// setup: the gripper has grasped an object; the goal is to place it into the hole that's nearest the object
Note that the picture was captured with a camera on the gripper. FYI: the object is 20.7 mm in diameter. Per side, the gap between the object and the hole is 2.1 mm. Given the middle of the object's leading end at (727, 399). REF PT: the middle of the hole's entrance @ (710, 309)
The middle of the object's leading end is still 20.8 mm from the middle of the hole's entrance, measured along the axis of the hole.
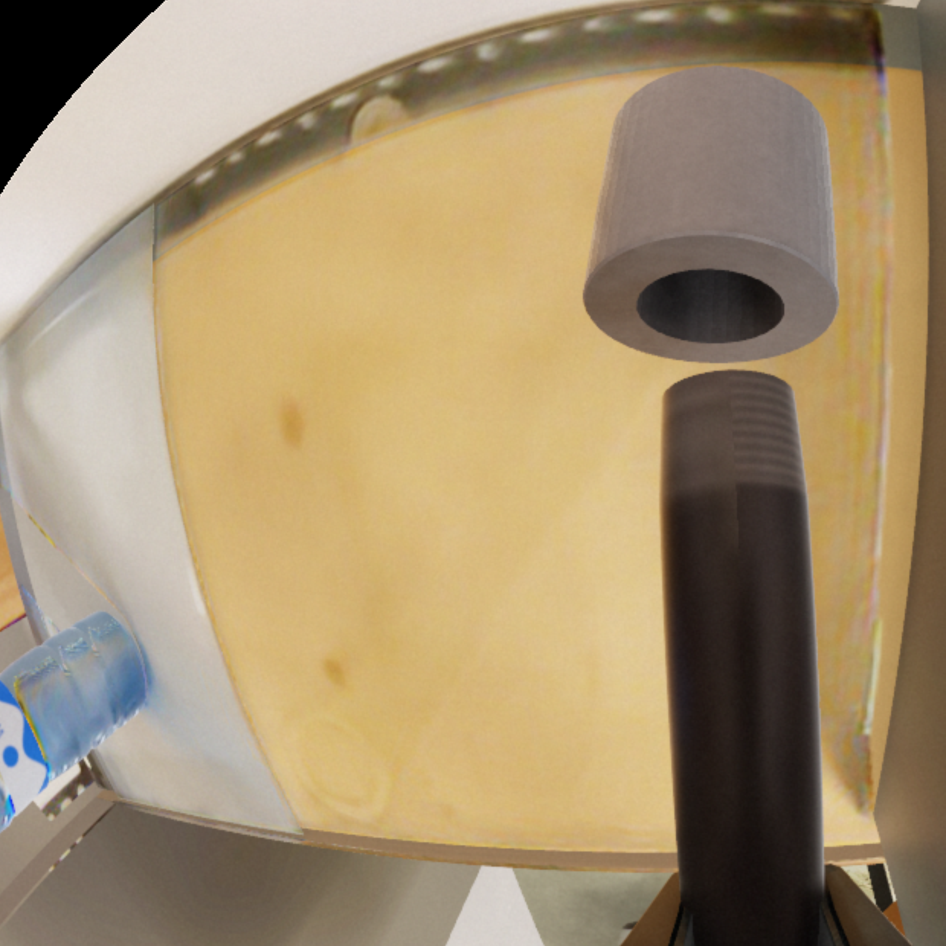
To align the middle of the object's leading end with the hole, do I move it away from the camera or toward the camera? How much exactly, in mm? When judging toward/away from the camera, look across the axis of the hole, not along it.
Away, 8.4 mm
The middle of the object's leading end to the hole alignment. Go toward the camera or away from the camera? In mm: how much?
Away, 8.4 mm
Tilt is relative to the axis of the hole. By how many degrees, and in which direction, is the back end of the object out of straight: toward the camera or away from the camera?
2°, toward the camera
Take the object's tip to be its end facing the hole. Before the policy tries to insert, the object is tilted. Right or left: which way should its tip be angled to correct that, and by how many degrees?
Right, 4 degrees
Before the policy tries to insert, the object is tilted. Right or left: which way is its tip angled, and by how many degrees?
Left, 4 degrees
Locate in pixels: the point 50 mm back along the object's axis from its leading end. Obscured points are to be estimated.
(745, 748)
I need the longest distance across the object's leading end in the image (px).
133 px
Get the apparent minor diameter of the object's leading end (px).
54 px
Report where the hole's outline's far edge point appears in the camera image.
(710, 343)
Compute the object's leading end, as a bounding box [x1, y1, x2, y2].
[661, 369, 794, 424]
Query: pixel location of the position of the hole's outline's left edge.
(636, 309)
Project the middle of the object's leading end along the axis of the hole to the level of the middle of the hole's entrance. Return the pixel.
(731, 284)
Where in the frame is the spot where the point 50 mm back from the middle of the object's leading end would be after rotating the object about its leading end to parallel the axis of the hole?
(717, 746)
